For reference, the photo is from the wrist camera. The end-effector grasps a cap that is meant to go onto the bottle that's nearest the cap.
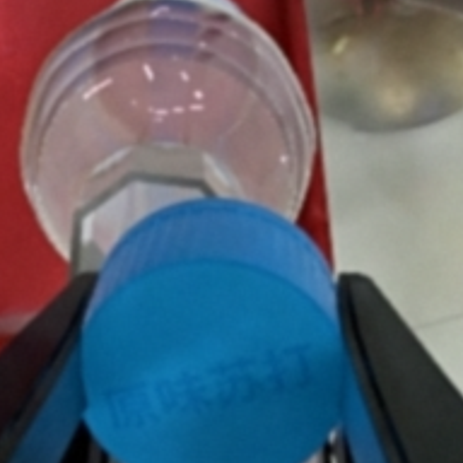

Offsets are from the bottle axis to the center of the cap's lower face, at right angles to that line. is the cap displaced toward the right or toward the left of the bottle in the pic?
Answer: toward the right
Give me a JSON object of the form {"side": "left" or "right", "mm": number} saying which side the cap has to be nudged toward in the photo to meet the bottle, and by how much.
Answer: {"side": "left", "mm": 7.6}
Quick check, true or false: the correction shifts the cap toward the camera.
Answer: True
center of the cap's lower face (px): x=215, y=313
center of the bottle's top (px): x=157, y=259
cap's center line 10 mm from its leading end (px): x=212, y=348
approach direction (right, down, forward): [-0.03, -0.19, 0.98]
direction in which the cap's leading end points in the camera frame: [0.03, -0.18, 0.98]
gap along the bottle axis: 8.3 mm
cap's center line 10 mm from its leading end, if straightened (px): x=218, y=349
